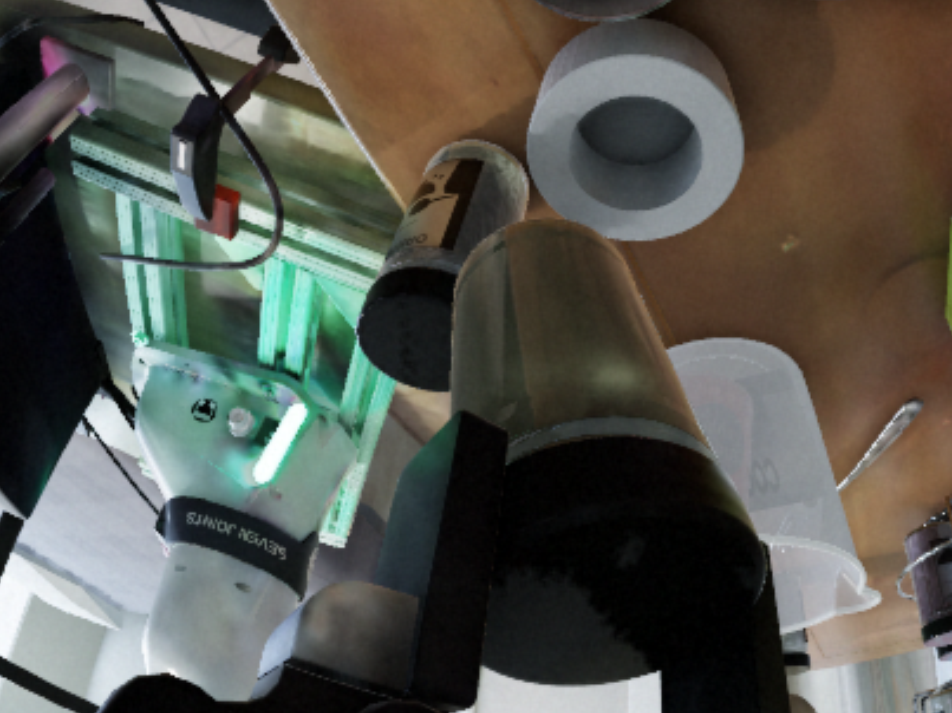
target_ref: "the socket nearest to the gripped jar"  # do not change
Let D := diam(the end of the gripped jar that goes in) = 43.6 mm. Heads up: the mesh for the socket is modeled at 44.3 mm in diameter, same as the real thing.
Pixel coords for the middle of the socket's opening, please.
(635, 156)
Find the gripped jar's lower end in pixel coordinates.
(542, 297)
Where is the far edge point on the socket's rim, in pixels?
(628, 210)
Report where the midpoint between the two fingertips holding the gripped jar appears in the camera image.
(595, 502)
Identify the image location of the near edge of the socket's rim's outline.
(643, 96)
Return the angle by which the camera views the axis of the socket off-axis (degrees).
31
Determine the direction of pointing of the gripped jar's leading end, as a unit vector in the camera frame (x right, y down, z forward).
[-0.21, -0.47, 0.85]
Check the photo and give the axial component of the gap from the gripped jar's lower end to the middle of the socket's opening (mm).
68.3
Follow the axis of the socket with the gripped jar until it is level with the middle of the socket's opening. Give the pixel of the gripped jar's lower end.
(567, 152)
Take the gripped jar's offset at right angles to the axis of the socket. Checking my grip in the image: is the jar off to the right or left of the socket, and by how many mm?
Left, 22.1 mm
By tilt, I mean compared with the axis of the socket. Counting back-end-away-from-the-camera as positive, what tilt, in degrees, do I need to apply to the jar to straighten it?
16 degrees
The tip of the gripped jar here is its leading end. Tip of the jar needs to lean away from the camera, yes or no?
No
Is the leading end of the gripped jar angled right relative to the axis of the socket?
No
